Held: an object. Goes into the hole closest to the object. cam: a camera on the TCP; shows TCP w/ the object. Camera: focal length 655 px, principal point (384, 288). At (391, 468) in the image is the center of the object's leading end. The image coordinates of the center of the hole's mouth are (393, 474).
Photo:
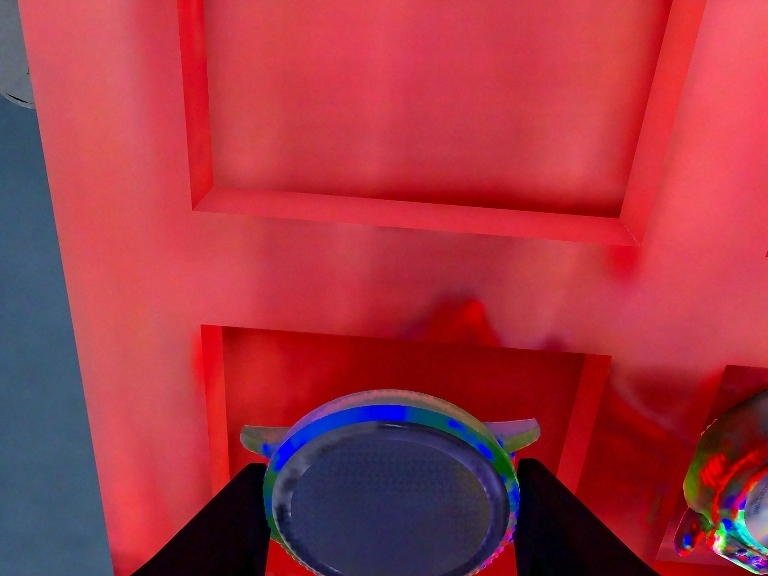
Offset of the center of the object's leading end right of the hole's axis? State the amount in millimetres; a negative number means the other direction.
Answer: -0.2

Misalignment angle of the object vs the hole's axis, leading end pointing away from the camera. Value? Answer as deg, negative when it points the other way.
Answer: -1

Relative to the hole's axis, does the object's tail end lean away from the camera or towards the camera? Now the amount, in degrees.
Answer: 1° away

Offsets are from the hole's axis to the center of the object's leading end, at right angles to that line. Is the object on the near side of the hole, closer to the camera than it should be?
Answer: Yes
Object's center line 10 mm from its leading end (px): (390, 511)
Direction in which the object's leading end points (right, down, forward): [0.04, -0.47, 0.88]
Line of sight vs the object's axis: 44°
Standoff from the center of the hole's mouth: 1.9 mm
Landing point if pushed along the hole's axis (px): (392, 460)
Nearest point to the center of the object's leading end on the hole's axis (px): (392, 481)
